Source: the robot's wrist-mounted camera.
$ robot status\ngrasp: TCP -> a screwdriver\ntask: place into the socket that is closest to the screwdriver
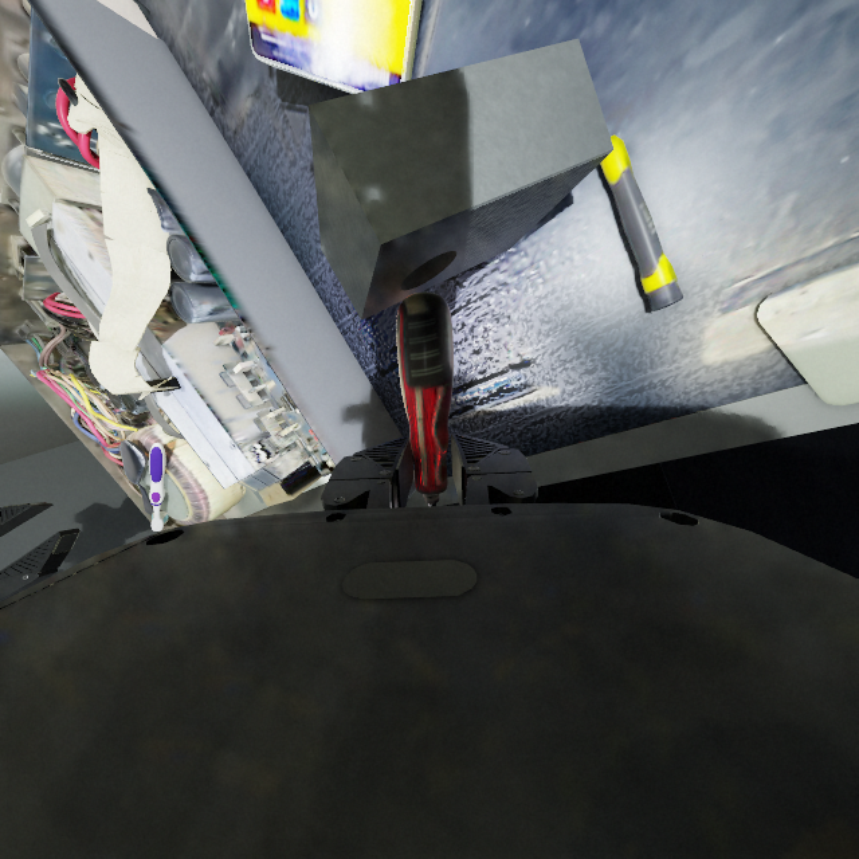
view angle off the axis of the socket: 76°
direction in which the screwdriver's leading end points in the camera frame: [-0.05, -0.98, -0.21]

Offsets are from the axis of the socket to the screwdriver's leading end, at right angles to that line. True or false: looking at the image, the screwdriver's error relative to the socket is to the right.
False

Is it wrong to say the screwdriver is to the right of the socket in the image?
Yes
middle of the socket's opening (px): (428, 272)
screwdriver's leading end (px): (423, 293)
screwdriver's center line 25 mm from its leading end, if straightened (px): (444, 335)
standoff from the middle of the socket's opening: 5.6 mm
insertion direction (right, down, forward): [-0.48, -0.85, -0.21]
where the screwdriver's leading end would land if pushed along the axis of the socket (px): (418, 283)

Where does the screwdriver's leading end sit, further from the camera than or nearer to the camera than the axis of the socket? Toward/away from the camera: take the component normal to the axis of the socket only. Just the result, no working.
further

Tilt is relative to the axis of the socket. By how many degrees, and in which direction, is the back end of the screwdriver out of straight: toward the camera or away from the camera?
4°, toward the camera

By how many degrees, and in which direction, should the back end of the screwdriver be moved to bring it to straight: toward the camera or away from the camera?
4°, away from the camera
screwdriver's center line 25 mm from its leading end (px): (425, 340)

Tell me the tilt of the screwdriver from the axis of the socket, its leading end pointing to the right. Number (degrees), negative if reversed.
26

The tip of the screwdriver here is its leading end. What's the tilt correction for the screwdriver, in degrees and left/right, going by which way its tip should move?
26° left
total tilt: 26°
